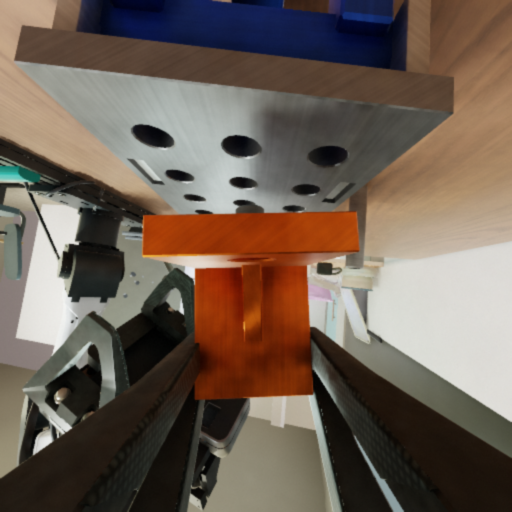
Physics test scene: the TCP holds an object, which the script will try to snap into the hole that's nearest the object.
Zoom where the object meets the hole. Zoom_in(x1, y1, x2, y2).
zoom_in(140, 110, 380, 350)
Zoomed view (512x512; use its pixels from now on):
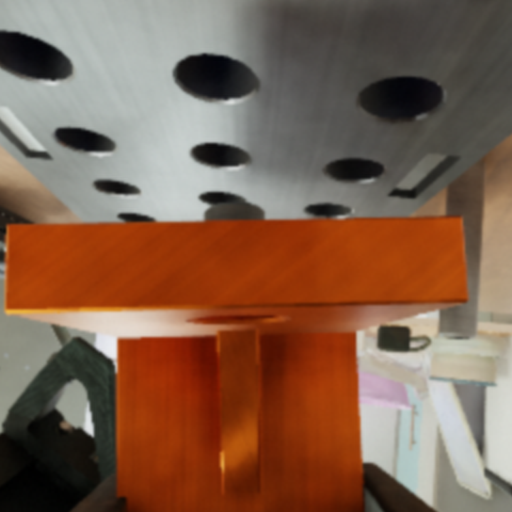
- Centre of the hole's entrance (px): [220, 157]
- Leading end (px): [234, 210]
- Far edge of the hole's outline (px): [220, 168]
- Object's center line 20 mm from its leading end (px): [237, 333]
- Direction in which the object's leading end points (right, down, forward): [-0.03, -0.99, 0.10]
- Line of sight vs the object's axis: 72.4°
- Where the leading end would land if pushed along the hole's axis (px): [241, 143]
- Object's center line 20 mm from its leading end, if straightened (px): [221, 332]
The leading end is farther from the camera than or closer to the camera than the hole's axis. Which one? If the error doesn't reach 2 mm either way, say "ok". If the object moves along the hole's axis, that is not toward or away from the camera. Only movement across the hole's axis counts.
Closer
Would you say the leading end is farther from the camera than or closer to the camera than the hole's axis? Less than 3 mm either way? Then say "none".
Closer
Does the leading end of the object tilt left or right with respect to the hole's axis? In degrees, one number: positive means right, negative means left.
-7.2
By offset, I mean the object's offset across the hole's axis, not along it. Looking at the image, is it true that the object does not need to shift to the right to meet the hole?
Yes
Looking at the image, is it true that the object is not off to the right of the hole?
No
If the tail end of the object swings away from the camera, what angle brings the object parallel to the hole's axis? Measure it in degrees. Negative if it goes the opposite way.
0.9
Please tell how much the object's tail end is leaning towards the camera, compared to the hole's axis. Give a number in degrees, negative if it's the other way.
0.9
